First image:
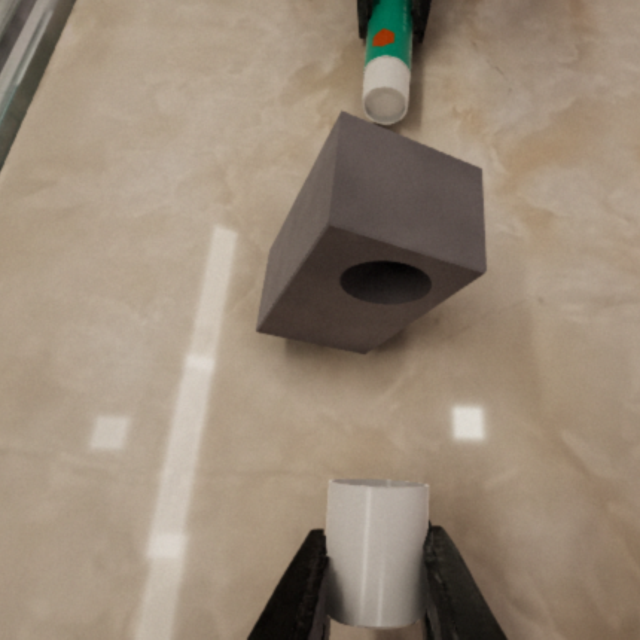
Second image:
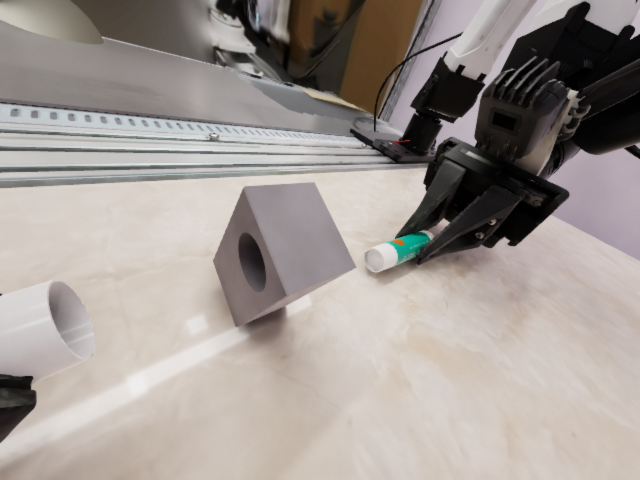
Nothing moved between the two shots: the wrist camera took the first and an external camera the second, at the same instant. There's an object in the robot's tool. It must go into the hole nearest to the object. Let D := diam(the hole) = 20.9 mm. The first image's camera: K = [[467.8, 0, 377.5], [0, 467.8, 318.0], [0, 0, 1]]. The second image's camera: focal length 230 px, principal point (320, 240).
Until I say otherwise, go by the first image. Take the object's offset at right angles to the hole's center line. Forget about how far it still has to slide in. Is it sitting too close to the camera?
No

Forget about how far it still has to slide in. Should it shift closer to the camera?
Yes

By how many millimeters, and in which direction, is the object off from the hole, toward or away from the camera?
1.5 mm away from the camera

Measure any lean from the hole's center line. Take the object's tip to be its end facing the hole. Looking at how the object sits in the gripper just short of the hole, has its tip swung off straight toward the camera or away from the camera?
Its tip has swung 8° toward the camera.

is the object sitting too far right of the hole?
yes
